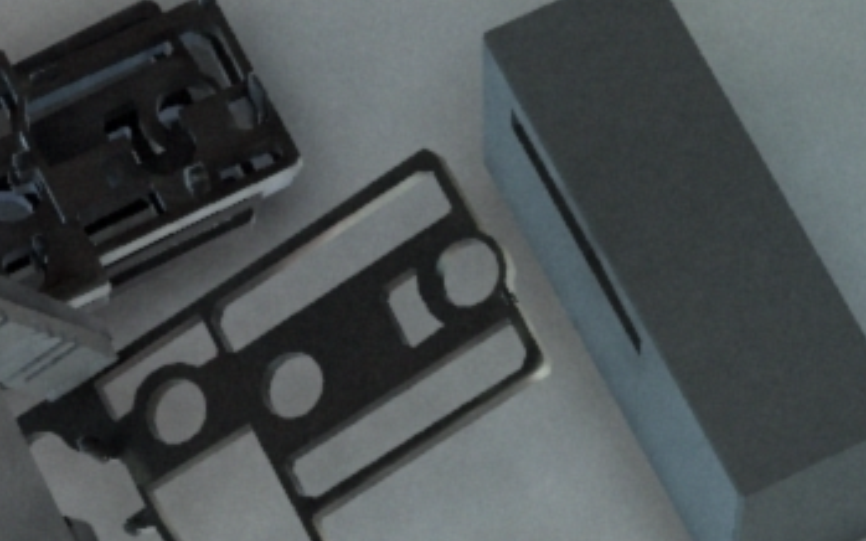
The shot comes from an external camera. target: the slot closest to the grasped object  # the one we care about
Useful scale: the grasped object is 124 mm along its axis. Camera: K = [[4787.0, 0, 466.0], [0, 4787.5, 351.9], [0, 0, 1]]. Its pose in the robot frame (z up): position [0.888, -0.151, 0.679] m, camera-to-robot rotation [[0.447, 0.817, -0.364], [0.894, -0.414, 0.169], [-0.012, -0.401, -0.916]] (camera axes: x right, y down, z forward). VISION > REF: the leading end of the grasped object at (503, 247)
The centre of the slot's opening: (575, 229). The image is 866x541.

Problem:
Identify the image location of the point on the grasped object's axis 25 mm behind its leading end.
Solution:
(362, 339)
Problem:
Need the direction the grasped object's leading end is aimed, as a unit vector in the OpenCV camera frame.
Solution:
[0.82, -0.53, -0.22]
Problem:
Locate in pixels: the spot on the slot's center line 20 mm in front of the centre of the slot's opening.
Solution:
(454, 285)
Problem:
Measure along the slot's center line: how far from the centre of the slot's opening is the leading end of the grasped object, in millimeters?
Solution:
14.5 mm
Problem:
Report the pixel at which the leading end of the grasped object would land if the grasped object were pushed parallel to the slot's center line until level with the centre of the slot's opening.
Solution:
(593, 206)
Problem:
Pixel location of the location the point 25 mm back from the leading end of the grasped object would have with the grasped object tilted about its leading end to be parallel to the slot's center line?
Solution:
(347, 319)
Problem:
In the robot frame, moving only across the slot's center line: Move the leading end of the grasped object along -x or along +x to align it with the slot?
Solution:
-x
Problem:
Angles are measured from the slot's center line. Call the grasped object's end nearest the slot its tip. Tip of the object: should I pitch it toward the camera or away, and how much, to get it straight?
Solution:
Away, 22.2°
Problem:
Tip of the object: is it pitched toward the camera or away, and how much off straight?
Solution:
Toward, 22.2°
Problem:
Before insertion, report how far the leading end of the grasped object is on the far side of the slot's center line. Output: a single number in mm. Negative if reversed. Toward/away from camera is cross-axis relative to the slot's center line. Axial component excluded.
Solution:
-18.7
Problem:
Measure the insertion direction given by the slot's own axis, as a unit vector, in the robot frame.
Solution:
[0.00, 1.00, 0.00]
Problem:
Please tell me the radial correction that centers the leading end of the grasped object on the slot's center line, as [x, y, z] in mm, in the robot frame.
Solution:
[-5.3, 0.0, -18.1]
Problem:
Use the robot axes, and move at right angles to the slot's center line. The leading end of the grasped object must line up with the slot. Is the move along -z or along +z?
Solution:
-z
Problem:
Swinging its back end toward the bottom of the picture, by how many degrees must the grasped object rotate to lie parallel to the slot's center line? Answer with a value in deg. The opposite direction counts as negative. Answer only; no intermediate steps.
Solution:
-8.2
